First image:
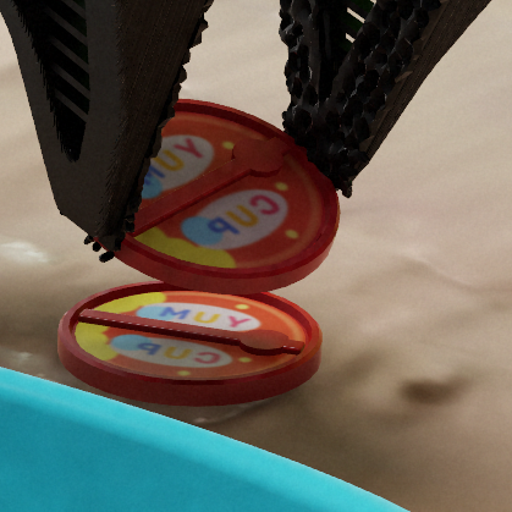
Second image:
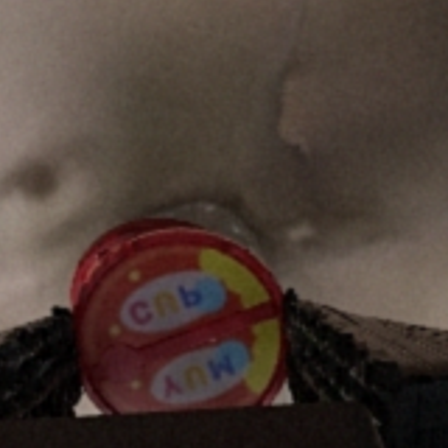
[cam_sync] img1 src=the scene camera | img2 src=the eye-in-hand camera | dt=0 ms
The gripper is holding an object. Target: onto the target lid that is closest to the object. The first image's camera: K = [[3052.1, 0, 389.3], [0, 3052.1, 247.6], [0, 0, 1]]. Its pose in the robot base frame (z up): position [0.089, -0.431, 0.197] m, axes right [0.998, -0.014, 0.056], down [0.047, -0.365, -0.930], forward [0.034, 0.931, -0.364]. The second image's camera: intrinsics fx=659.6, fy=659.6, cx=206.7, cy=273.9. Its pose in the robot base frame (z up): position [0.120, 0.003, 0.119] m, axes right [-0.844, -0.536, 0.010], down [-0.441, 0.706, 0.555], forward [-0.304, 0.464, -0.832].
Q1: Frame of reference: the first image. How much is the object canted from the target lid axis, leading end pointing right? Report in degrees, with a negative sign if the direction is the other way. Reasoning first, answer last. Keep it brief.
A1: Leading end at (201, 201)
10 mm back along its center line: (213, 159)
If it were straight, that would be at (203, 149)
The difference has a component of 10.7 px right
At about 5.6 px/mm, that's 10.7 / 5.6 = 1.9 mm
Its tail end leans asin(1.9 / 10) = 11° that way, so its leading end points left
Answer: -11
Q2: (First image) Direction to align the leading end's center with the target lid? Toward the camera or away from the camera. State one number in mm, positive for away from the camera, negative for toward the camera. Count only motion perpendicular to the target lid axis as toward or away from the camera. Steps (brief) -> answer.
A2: The first image: leading end at (201, 201), target lid at (190, 328)
The second image: leading end at (182, 336), target lid at (160, 304)
Let g be the gap along the axis, d the offset away from the first image's camera, and s the offset to the right in the first image
s ≈ 1.1 mm
In the first image it looks 22.9 mm out along the axis: 0.92 g + 0.39 d = 22.9
In the second image it looks 6.8 mm out along the axis: 0.59 g + 0.73 d - 0.33 s = 6.8
Solving: g = 31.5 mm, d = -15.7 mm
Answer: 15.7
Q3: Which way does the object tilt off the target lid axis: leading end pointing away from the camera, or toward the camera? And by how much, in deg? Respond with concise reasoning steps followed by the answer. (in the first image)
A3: If it were straight, the object would be seen about 69° from end-on
It's seen about 52° from end-on
Its tail end leans 69 - 52 = 17° toward the camera, so its leading end points away from the camera
Answer: Away, 17°
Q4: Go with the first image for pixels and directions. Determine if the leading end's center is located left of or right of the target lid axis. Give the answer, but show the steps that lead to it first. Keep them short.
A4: Leading end at (201, 201), target lid at (190, 328)
Gap along the axis ≈ 31.6 mm
Pushed straight on, it lands at (195, 361)
Its miss has a component of 5.8 px right
Scale that way ≈ 5.37 px/mm
Offset = 5.8 / 5.37 = 1.1 mm
Answer: Right
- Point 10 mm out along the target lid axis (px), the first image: (192, 279)
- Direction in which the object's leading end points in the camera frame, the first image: [-0.26, 0.75, 0.61]
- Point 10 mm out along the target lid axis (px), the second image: (158, 327)
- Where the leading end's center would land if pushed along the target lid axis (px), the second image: (184, 261)
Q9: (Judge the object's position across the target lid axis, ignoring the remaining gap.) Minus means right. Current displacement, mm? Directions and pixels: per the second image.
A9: -6.0 mm
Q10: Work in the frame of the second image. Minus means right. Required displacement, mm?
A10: 6.0 mm
